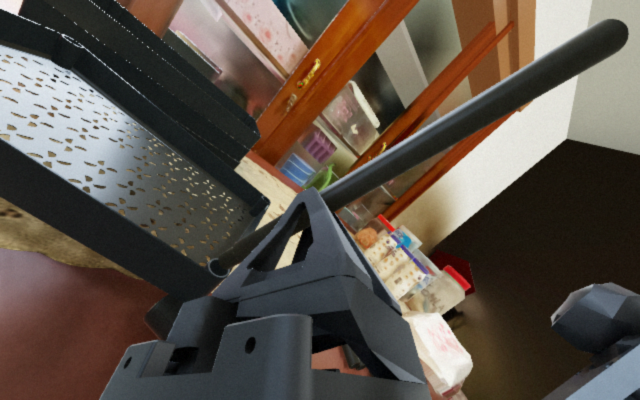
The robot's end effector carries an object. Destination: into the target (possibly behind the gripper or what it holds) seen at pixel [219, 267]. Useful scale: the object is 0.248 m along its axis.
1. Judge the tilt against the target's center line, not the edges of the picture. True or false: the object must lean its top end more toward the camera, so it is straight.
False

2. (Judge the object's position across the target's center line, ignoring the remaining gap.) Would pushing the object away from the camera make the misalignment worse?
Yes

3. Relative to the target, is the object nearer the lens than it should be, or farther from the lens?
Farther

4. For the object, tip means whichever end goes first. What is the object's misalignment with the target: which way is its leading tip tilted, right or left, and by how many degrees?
Left, 13 degrees

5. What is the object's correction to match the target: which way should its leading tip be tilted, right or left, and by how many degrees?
Right, 13 degrees

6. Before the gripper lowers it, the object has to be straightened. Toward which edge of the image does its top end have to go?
Left
